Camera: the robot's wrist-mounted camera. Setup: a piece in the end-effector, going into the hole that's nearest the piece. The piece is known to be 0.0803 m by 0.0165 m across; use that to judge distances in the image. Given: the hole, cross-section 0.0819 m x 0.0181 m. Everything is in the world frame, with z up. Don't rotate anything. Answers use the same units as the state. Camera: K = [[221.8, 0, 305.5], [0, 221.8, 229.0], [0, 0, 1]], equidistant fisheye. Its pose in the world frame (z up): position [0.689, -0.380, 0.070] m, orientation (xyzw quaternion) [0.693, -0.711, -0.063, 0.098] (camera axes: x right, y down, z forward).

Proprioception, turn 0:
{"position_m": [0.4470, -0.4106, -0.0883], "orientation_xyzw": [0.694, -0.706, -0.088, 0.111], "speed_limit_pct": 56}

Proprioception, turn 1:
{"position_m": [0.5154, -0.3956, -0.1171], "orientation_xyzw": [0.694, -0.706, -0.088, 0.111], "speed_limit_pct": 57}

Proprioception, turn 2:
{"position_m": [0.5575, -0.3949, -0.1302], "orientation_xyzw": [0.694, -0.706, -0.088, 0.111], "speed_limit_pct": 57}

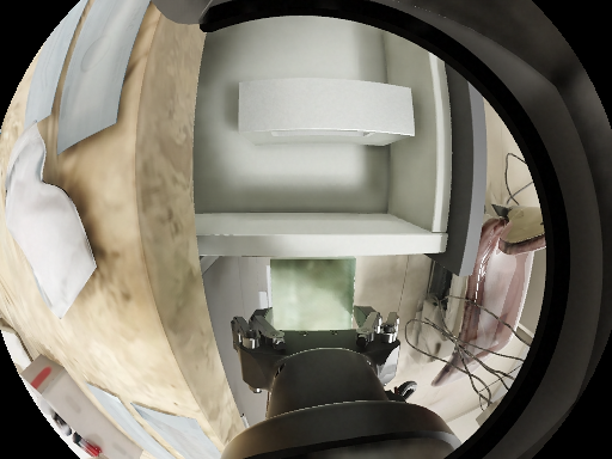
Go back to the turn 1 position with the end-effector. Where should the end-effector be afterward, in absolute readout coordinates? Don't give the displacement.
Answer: [0.5154, -0.3956, -0.1171]

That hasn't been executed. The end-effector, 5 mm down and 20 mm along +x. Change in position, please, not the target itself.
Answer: [0.0200, 0.0000, -0.0050]
